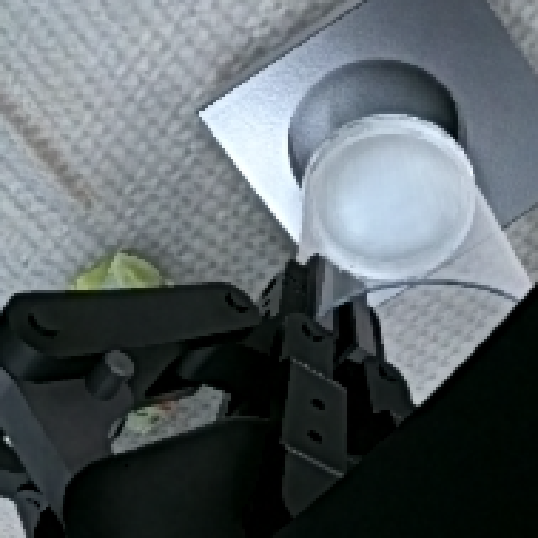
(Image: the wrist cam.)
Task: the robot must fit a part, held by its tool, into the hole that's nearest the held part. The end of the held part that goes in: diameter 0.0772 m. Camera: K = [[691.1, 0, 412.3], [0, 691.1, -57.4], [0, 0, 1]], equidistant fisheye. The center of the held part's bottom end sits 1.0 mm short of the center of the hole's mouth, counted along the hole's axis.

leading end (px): (388, 195)
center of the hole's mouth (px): (378, 146)
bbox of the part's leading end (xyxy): [301, 113, 474, 269]
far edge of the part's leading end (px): (402, 268)
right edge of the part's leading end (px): (473, 179)
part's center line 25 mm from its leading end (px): (392, 218)
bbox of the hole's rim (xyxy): [287, 58, 467, 228]
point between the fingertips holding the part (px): (317, 303)
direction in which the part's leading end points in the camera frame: [-0.10, -0.04, 0.99]
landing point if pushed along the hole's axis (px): (388, 194)
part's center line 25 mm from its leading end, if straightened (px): (392, 217)

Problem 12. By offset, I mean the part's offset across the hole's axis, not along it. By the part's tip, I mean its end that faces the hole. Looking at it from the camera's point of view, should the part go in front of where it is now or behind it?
front

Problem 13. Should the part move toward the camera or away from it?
toward

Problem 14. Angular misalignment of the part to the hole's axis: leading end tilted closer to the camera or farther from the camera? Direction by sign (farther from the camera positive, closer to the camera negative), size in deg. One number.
-1
